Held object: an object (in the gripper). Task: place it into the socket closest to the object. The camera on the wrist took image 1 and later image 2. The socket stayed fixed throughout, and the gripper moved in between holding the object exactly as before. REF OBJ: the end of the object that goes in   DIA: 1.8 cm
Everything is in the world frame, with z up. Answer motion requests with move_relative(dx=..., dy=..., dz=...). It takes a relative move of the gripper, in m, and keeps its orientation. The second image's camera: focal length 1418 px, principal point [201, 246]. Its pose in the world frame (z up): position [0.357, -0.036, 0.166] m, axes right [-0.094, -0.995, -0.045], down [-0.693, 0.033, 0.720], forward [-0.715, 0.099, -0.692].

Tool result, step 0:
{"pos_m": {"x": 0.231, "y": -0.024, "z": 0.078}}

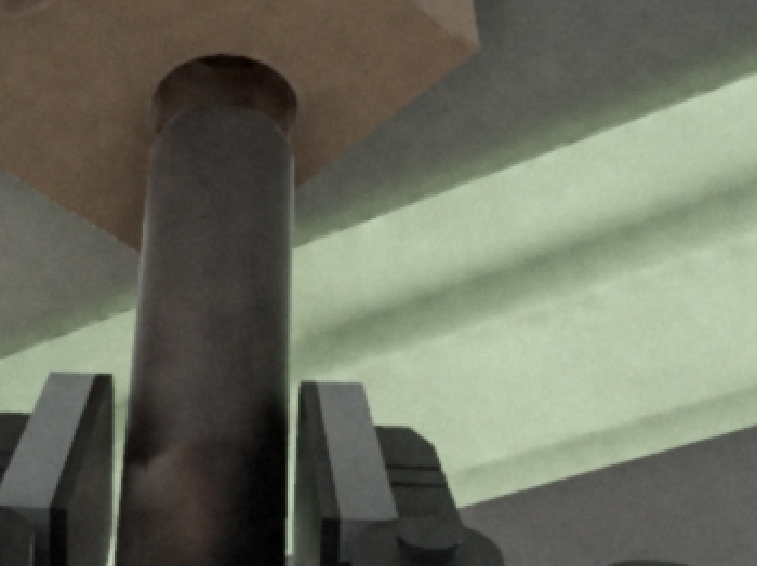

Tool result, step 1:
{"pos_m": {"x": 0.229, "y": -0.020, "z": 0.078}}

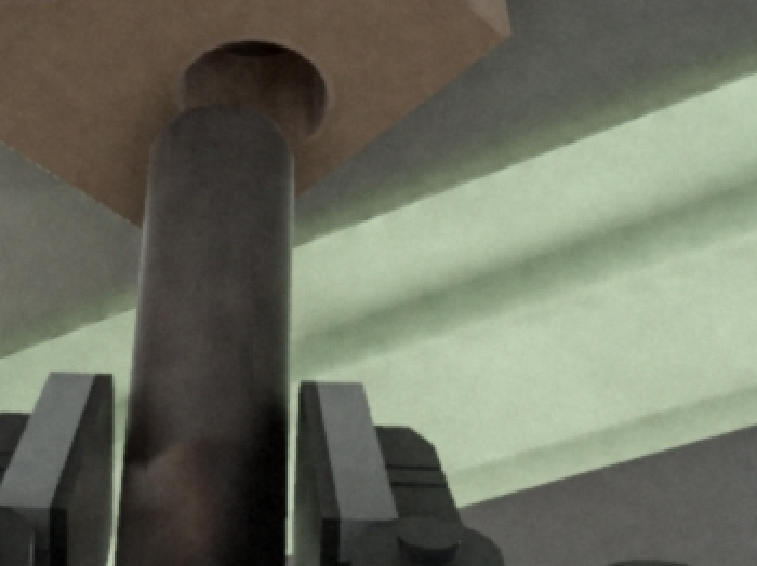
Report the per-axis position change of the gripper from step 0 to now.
{"x": -0.002, "y": 0.004, "z": 0.000}

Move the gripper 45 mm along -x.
move_relative(dx=-0.045, dy=0.000, dz=0.000)
